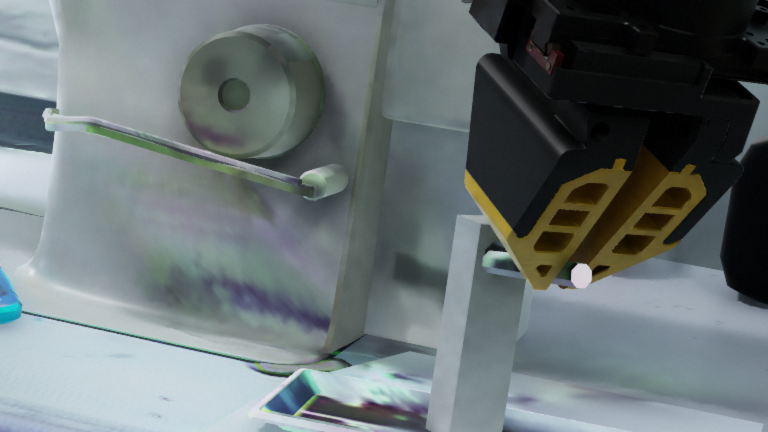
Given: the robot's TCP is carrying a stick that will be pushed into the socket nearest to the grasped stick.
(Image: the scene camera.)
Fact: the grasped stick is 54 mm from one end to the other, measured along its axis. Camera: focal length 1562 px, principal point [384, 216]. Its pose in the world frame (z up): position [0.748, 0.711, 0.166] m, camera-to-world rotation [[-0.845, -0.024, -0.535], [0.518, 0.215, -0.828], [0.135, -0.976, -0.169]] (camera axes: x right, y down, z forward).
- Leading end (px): [492, 261]
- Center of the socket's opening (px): [496, 256]
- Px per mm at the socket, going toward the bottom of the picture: 3.0
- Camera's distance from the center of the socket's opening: 53.0 cm
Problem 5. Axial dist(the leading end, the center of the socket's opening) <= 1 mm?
No
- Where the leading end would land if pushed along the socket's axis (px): [485, 259]
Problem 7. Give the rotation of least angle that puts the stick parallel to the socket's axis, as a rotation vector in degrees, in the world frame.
[-9, 0, 6]
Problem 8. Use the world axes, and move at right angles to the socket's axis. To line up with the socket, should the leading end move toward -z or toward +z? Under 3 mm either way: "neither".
neither
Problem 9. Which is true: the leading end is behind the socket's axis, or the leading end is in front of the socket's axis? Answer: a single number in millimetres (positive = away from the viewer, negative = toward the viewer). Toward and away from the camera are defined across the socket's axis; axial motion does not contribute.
-4
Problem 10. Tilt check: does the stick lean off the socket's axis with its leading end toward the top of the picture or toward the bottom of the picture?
Down
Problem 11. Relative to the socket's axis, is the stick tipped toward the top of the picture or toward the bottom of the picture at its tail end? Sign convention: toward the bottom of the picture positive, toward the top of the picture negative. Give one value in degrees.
-7
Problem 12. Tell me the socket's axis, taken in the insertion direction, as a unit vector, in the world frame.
[0.00, -1.00, 0.00]
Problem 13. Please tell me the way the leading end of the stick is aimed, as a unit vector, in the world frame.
[-0.11, -0.98, -0.16]
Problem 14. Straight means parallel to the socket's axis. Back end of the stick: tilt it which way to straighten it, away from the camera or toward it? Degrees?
Away from the camera, 9°
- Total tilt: 11°
